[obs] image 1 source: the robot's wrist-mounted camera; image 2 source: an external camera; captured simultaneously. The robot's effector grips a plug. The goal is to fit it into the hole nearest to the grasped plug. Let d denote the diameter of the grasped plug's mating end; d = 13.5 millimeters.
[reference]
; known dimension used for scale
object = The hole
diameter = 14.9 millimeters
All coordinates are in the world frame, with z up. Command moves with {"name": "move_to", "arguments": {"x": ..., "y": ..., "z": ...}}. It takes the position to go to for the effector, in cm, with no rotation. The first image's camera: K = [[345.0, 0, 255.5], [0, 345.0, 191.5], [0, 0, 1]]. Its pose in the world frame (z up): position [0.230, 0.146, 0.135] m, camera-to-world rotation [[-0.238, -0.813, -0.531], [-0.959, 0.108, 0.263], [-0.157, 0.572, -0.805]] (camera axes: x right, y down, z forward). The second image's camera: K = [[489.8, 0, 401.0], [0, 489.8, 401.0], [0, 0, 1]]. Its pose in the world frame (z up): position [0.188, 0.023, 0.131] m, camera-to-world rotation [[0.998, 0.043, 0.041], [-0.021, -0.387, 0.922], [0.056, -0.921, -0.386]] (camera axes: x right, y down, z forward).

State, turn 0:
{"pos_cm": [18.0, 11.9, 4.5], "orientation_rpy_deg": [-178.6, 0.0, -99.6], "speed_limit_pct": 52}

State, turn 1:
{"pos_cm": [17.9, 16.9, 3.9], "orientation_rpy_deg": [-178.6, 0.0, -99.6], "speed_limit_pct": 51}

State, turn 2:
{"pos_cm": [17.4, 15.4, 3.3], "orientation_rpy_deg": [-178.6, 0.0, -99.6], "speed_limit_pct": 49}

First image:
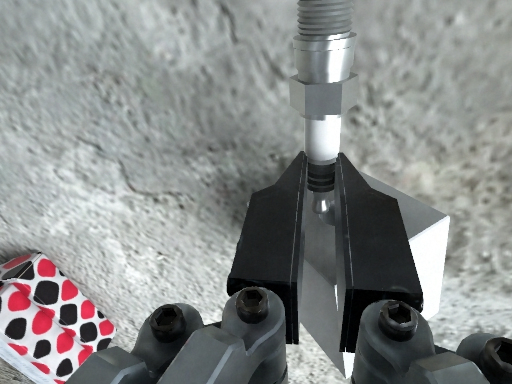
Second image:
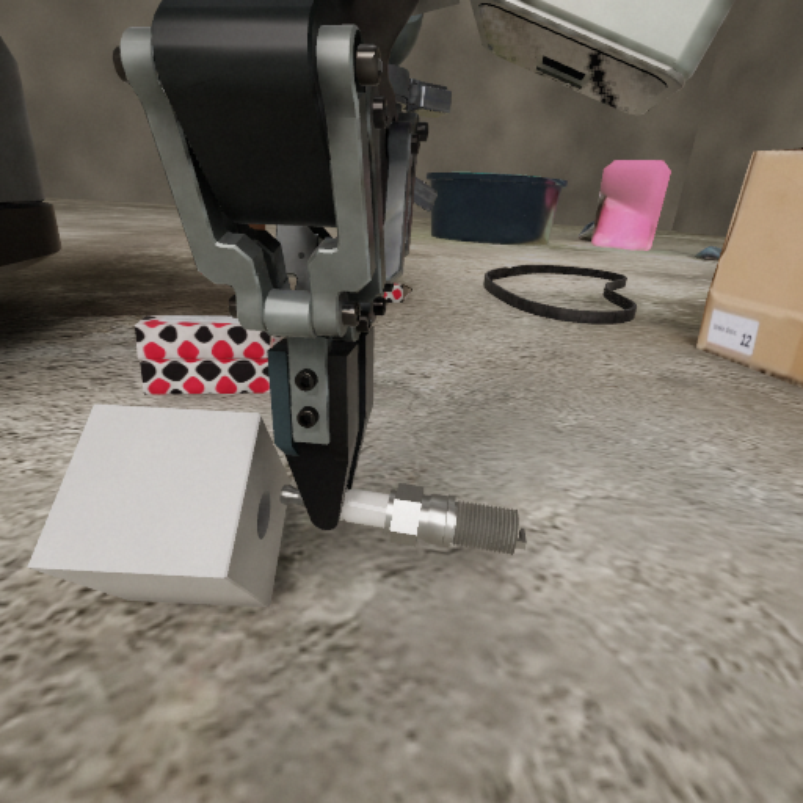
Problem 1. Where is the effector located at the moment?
[17.4, 15.4, 3.3]
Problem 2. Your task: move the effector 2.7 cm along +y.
{"name": "move_to", "arguments": {"x": 17.4, "y": 18.1, "z": 3.3}}
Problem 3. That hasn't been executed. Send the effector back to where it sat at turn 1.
{"name": "move_to", "arguments": {"x": 17.9, "y": 16.9, "z": 3.9}}
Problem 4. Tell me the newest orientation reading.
[-178.6, 0.0, -99.6]
